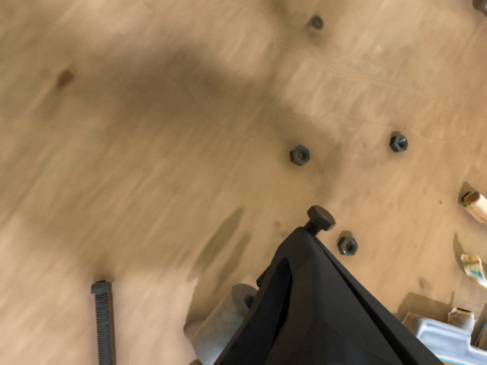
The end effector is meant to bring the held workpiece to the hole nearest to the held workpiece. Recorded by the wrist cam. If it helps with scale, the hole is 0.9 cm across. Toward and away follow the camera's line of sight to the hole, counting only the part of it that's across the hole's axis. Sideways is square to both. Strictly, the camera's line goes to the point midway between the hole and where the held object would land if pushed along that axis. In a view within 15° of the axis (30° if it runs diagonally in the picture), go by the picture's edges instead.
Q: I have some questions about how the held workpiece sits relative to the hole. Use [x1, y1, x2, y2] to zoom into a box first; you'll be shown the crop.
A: [200, 240, 300, 340]
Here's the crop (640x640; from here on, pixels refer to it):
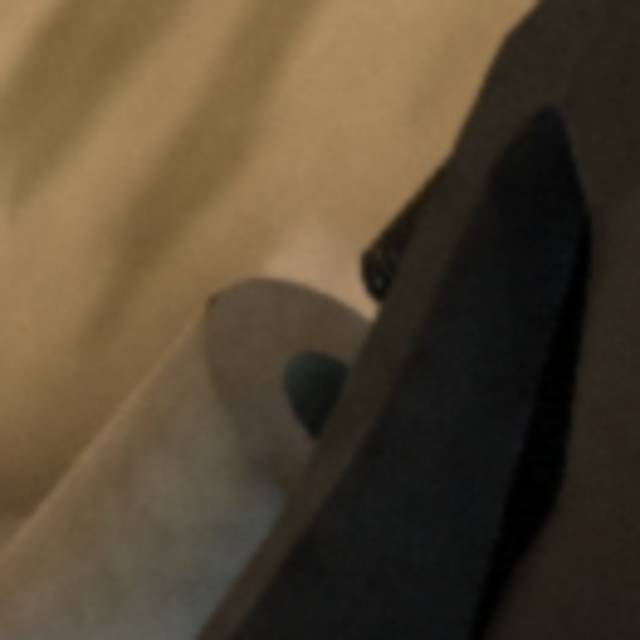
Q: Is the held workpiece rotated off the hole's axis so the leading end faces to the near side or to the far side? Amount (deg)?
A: far side, 3°
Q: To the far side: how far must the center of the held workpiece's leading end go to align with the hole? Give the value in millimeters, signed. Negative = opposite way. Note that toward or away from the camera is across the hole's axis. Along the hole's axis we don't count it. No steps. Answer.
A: -6.3
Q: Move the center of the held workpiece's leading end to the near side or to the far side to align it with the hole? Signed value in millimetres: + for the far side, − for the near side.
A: -6.3
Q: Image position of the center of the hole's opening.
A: (343, 410)
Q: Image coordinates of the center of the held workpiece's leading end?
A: (393, 288)
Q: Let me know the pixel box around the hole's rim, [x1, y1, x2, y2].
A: [283, 351, 402, 472]
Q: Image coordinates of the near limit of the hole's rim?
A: (316, 442)
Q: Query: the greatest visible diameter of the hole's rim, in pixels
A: 153 px
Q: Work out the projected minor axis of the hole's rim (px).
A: 81 px
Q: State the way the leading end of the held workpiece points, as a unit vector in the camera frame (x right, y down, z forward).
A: [-0.55, 0.75, 0.38]
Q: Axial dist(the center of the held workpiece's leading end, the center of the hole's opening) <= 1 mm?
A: no
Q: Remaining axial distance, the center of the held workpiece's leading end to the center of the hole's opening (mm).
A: 5.0 mm
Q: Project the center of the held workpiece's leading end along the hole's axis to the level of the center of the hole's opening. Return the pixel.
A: (348, 341)
